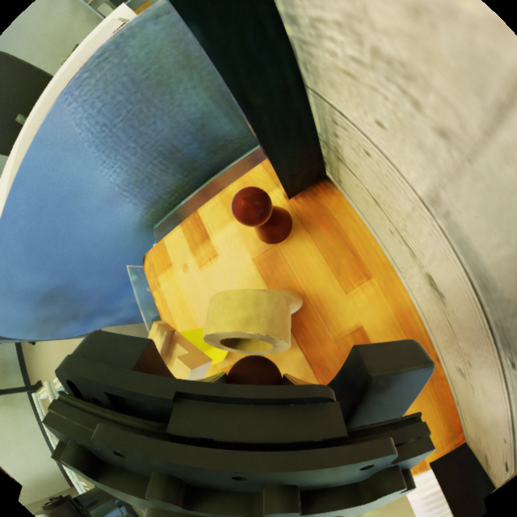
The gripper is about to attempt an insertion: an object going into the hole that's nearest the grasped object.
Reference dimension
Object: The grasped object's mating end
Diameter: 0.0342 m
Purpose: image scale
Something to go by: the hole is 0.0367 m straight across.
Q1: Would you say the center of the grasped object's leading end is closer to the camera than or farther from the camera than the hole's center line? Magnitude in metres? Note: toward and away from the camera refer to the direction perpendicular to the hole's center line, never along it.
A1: Unclear from this view: probably between 0.000 m and 0.013 m farther. I'd look again from closer, or from another side.
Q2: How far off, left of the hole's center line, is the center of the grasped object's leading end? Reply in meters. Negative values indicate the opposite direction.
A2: -0.008
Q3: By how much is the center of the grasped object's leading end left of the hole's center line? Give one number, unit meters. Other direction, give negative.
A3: -0.008
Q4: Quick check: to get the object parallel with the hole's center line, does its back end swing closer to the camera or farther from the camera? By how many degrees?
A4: closer, 0.4°
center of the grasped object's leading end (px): [257, 355]
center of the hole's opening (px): [246, 345]
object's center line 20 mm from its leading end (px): [254, 383]
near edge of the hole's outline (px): [246, 338]
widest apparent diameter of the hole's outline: 53 px
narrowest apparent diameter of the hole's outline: 12 px
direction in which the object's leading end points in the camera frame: [0.08, -0.82, 0.57]
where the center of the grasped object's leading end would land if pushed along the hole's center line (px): [257, 347]
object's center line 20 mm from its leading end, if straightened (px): [254, 383]
